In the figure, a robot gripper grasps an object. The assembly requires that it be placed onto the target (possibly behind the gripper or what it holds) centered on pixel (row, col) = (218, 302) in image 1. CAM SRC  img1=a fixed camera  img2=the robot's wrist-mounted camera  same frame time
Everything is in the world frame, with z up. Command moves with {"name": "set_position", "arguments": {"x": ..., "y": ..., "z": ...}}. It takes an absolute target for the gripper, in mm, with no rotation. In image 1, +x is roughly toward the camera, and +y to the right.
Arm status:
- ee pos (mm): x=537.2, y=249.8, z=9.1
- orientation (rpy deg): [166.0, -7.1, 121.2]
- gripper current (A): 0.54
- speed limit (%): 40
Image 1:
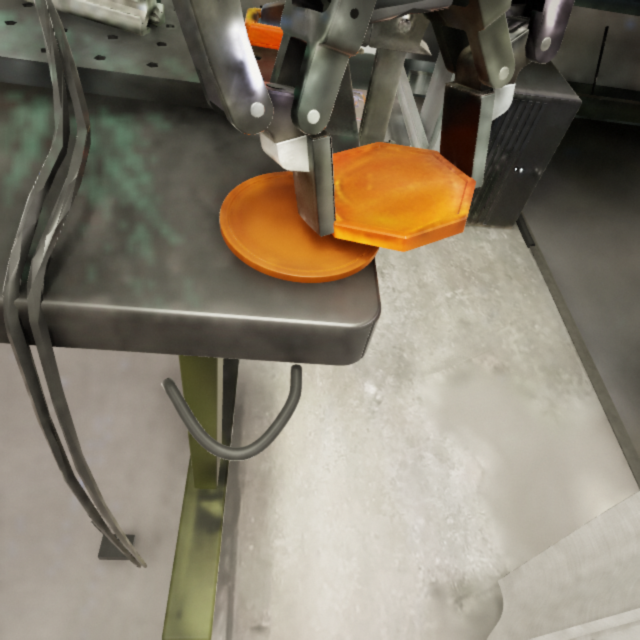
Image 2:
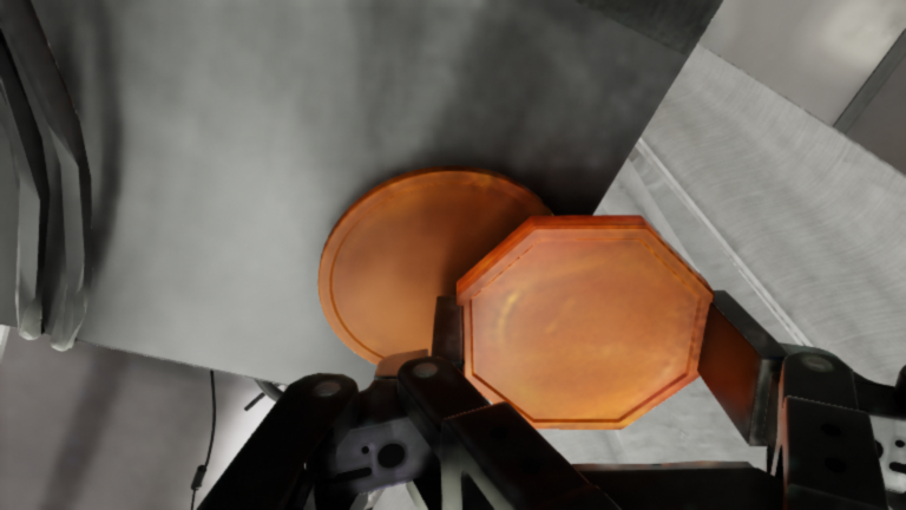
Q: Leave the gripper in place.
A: {"name": "set_position", "arguments": {"x": 537.2, "y": 249.8, "z": 9.1}}

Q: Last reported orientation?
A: [166.0, -7.1, 121.2]

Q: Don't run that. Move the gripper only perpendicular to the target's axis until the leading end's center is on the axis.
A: {"name": "set_position", "arguments": {"x": 546.8, "y": 216.1, "z": 9.1}}
